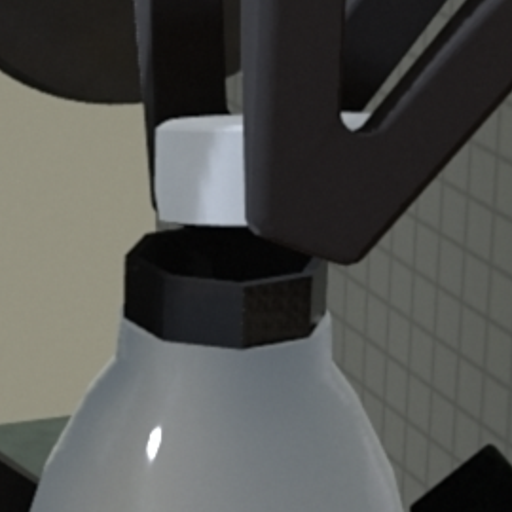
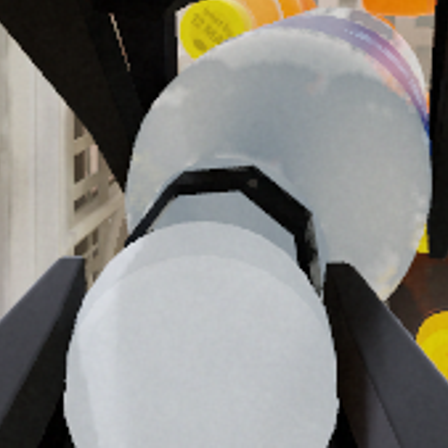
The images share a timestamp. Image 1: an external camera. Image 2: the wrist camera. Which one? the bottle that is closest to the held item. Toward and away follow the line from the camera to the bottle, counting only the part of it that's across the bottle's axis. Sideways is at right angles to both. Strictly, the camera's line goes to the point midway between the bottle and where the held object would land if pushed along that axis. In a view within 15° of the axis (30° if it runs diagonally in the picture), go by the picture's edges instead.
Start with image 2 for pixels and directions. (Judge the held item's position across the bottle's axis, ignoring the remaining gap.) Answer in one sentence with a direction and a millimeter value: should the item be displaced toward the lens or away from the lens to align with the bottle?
It should be displaced 6.2 mm toward the lens.
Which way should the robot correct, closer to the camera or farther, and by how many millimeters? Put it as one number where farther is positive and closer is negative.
-6.2 mm
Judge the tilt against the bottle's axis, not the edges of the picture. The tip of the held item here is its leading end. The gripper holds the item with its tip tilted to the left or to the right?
The tip is tilted to the left.
